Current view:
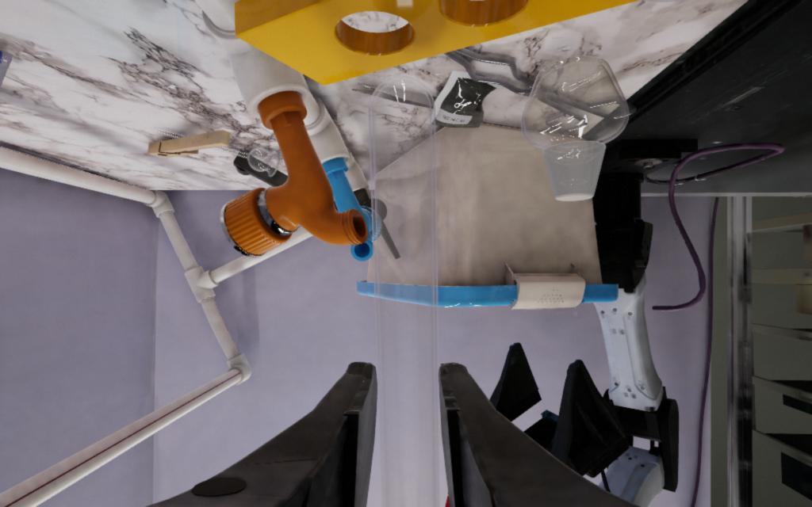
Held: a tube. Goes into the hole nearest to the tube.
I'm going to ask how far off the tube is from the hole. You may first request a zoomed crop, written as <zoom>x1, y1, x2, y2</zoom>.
<zoom>220, 0, 570, 350</zoom>
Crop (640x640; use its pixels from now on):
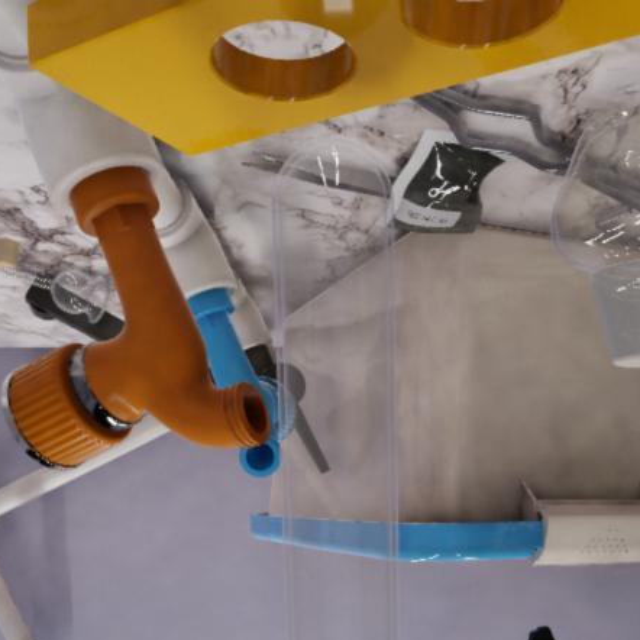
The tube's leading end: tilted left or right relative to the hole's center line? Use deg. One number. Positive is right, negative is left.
-2
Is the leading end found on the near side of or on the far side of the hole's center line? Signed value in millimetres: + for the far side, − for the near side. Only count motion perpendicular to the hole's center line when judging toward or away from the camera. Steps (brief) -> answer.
Leading end at [331, 140], hole at [283, 64]
Gap along the axis ≈ 9.6 mm
Pushed straight in, it lands at [331, 81]
Its miss has a component of 15.8 px to the far side
Scale that way ≈ 3.38 px/mm
Offset = 15.8 / 3.38 = 4.7 mm
Answer: 4.7
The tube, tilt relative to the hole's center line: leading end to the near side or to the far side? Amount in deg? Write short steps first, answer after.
If it were straight, the tube would be seen about 66° from end-on
It's seen about 76° from end-on
Its back end leans 76 - 66 = 10° to the far side, so its leading end points to the near side
Answer: 10° to the near side
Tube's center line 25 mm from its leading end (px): [335, 300]
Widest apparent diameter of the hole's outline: 144 px
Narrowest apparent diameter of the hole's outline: 77 px
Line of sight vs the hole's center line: 61°
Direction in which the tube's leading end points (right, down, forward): [-0.02, -0.99, -0.14]
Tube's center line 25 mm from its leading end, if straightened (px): [331, 296]
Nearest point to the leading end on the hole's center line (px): [283, 125]
